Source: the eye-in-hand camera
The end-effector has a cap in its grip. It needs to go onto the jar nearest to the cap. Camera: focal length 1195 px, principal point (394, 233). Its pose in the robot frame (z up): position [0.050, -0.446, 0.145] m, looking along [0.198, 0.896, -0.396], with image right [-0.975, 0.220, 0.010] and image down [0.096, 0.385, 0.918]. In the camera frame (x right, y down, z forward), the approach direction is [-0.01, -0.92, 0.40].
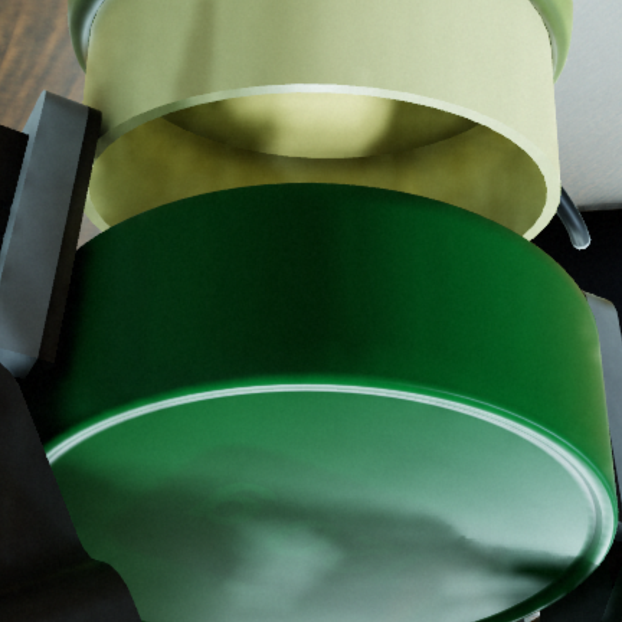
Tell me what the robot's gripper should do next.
Tilt the cap's back end 17° farther from the camera, pivoting on its leading end. Then push it straight on.
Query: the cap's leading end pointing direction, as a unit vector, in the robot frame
[0.08, 0.28, -0.96]
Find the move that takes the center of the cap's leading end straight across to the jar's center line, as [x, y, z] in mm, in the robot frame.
[-0.2, -0.3, 0.0]
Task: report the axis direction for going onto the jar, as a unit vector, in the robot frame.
[0.00, 0.00, -1.00]
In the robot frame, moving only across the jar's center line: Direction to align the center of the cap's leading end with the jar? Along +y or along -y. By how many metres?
-y, 0.0003 m
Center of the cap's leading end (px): (316, 372)
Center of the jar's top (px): (319, 206)
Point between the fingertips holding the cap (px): (320, 242)
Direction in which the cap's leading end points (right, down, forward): [-0.02, -0.76, 0.64]
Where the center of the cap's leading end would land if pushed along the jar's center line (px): (318, 207)
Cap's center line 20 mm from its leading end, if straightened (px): (313, 540)
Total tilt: 17°
